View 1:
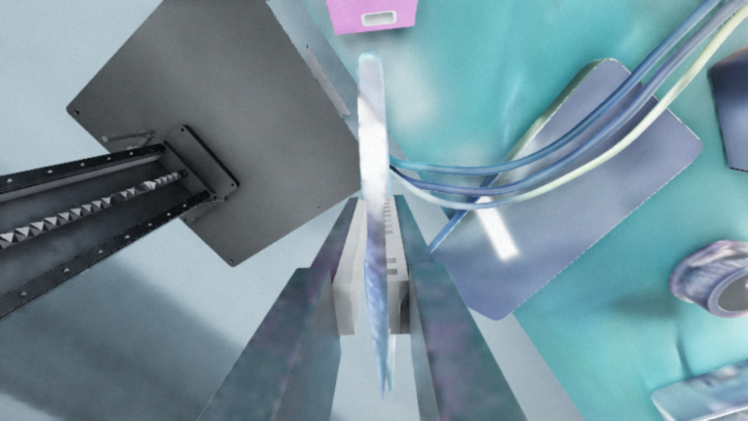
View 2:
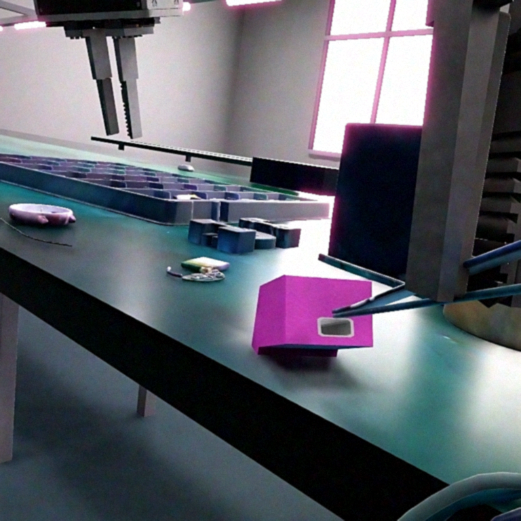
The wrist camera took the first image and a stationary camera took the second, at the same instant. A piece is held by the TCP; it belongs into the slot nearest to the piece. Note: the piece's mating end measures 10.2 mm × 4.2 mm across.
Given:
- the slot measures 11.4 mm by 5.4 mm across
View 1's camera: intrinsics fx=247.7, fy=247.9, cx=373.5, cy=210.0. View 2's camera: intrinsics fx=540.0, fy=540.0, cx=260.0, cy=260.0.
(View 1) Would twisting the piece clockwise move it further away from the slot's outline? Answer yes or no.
No
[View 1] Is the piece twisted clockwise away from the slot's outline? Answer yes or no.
No
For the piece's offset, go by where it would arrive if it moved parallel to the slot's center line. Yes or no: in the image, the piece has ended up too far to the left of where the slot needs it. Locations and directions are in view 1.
Yes
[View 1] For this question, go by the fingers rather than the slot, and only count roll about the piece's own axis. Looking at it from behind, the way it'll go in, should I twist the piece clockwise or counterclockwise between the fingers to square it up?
clockwise
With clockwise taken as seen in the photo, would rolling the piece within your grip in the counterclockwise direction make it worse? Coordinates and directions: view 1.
Yes
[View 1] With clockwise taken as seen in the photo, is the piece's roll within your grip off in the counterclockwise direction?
Yes
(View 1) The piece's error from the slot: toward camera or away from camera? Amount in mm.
Toward camera, 3.1 mm.
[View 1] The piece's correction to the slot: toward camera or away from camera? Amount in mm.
Away from camera, 3.1 mm.
